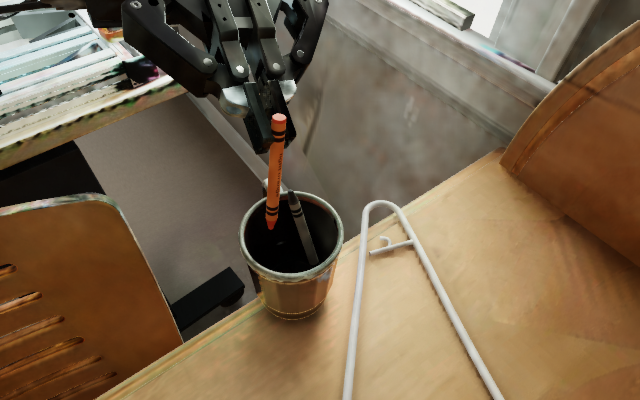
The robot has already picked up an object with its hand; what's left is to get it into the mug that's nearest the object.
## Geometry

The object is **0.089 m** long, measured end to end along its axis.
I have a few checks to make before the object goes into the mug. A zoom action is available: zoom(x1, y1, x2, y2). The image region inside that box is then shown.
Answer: zoom(140, 90, 390, 340)
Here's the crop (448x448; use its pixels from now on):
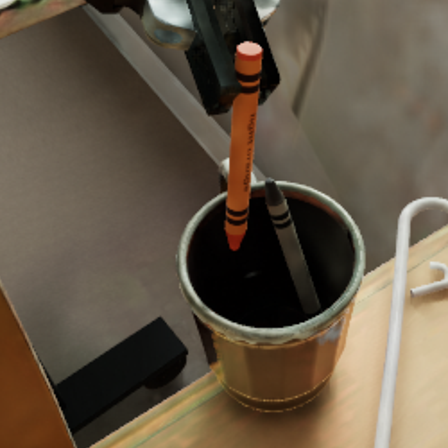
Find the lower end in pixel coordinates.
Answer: (234, 248)
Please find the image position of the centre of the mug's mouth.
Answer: (270, 251)
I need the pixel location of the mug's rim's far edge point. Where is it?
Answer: (265, 185)
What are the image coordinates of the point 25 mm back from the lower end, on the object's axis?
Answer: (237, 201)
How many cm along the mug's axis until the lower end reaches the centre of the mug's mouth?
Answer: 0.10 cm
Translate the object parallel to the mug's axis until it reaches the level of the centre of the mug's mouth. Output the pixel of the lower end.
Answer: (234, 249)
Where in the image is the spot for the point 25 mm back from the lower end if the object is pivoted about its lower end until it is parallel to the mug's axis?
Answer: (230, 208)
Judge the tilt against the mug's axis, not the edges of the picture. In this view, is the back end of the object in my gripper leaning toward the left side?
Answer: No
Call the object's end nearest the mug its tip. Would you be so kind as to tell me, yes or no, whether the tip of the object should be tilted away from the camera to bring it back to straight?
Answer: Yes
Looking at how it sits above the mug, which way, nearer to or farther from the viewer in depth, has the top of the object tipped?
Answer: Away from the viewer
